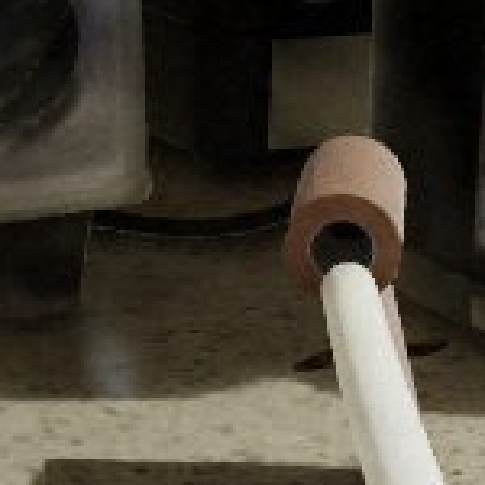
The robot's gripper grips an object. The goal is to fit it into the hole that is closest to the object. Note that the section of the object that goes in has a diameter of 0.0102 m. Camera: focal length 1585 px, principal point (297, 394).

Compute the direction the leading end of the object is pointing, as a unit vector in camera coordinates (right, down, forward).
[-0.03, -0.38, 0.92]

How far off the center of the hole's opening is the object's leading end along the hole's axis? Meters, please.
0.0003 m

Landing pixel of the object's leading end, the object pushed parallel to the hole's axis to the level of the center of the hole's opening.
(348, 285)

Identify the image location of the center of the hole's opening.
(342, 250)

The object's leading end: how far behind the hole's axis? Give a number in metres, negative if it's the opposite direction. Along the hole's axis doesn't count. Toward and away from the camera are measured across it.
0.0065

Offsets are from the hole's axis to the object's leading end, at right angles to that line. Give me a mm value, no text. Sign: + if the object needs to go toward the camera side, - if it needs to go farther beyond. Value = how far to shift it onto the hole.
6.5

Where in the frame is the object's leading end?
(348, 285)

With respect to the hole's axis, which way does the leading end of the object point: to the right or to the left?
left

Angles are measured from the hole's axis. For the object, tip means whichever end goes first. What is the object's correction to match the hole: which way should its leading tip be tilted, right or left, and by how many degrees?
Right, 6 degrees

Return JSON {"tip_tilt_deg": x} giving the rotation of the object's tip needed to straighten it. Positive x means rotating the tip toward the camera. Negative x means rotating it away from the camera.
{"tip_tilt_deg": 2}

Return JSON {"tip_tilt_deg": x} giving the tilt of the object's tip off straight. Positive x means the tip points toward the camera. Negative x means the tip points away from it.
{"tip_tilt_deg": -2}

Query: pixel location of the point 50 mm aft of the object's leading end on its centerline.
(365, 388)

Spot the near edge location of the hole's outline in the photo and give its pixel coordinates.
(346, 220)

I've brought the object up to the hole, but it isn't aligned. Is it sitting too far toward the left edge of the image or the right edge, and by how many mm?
The right edge, 2.1 mm

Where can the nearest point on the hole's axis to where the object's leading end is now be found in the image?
(342, 251)
